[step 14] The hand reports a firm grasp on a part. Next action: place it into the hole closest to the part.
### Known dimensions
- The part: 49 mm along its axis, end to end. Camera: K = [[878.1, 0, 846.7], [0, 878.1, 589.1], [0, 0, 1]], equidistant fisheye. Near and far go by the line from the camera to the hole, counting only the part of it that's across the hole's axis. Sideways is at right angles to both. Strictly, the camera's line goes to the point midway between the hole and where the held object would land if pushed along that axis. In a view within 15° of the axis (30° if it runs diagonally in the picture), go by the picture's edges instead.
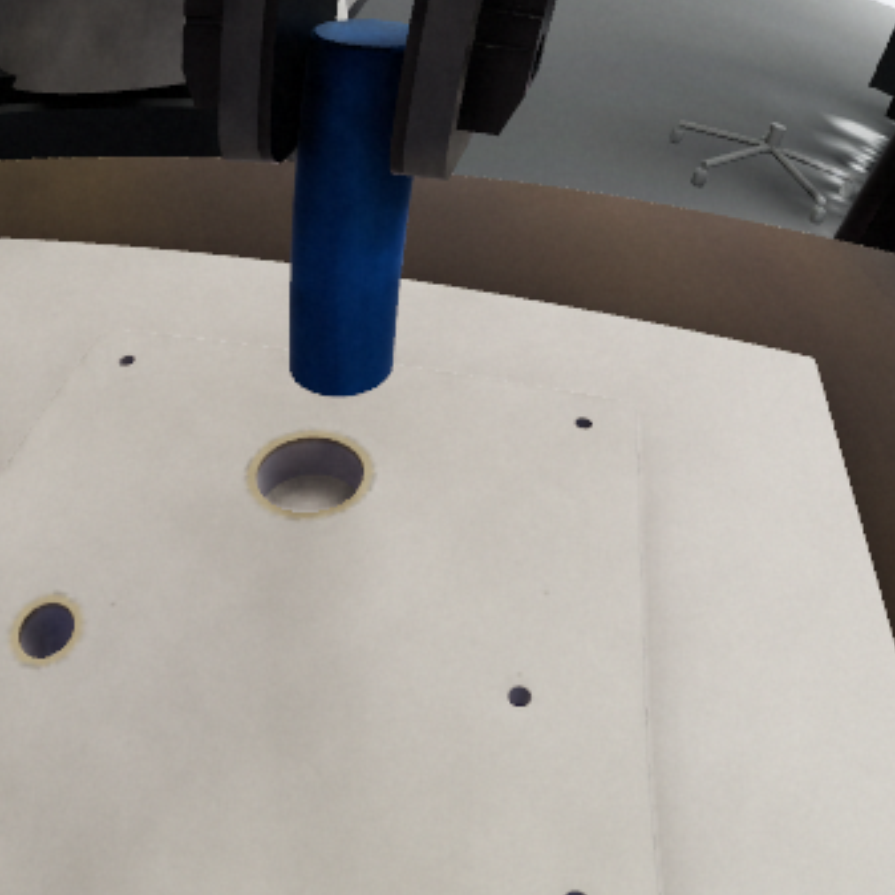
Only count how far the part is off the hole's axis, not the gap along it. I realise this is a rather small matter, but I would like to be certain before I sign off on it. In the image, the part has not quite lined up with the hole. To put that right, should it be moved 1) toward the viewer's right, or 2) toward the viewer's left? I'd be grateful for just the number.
2

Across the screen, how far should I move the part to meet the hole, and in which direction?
5.0 mm to the left
